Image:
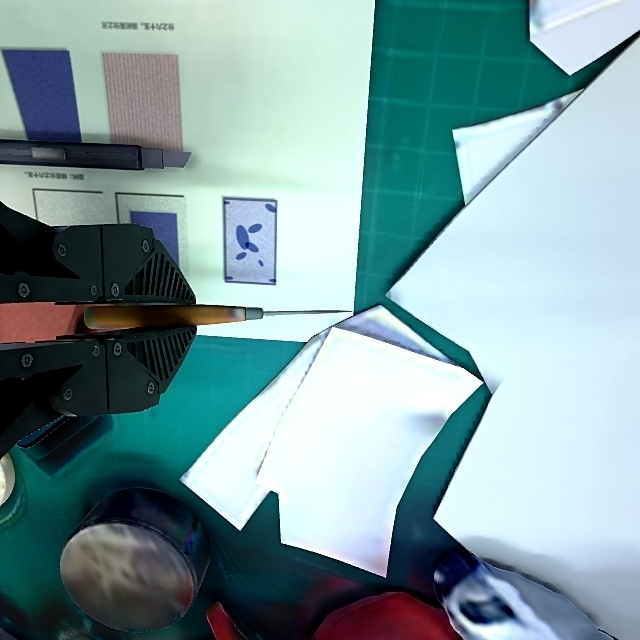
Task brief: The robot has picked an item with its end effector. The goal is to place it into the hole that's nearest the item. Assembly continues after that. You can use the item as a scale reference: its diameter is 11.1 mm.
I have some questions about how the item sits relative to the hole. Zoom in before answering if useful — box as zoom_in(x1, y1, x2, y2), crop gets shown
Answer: zoom_in(50, 250, 180, 380)
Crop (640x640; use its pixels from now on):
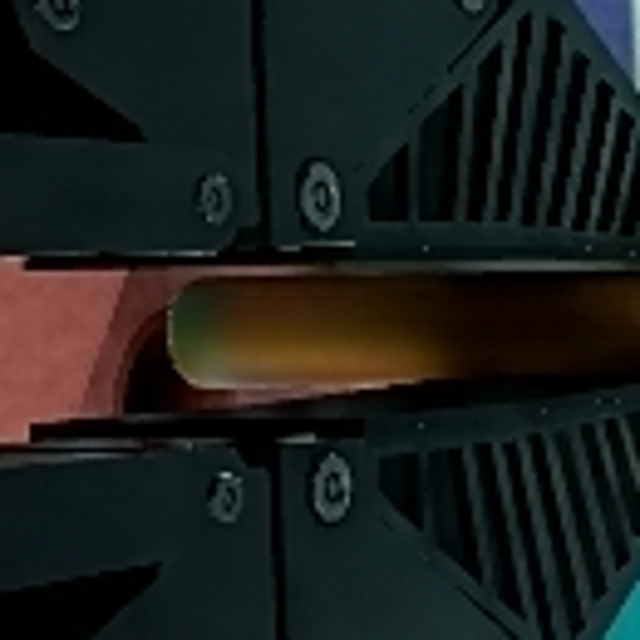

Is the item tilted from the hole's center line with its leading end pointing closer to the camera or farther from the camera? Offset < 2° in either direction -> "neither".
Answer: Closer

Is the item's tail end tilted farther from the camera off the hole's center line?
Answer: Yes

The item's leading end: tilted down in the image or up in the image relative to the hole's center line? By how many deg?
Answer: 4° down

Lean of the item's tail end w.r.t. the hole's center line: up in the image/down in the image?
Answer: Up

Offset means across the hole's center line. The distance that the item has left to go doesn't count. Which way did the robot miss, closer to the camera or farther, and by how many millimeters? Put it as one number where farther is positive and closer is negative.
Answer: -3.7 mm

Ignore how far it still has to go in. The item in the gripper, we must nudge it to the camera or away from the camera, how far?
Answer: Away from the camera, 3.7 mm.

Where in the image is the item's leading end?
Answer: (188, 332)

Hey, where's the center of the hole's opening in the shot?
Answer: (176, 401)

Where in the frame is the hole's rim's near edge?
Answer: (123, 400)

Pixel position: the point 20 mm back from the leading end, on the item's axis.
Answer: (393, 328)

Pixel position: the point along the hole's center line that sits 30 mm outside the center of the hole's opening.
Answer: (464, 416)

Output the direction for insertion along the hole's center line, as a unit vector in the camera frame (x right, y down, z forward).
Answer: [-1.00, -0.05, 0.06]

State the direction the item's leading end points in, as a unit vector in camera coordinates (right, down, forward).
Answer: [-1.00, 0.02, -0.05]

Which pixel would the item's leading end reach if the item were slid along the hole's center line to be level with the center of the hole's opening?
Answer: (159, 331)

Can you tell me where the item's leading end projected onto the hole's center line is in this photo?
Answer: (206, 403)

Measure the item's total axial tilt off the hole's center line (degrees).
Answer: 8
